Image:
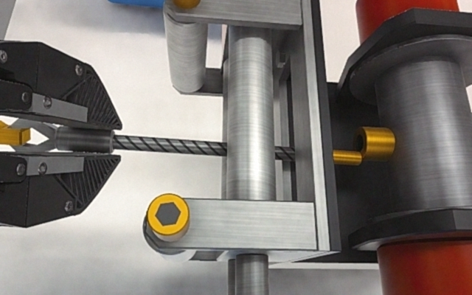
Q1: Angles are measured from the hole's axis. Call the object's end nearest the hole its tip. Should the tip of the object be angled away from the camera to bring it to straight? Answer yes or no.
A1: no

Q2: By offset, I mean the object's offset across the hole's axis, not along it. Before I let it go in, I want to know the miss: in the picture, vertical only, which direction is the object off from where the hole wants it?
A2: Down
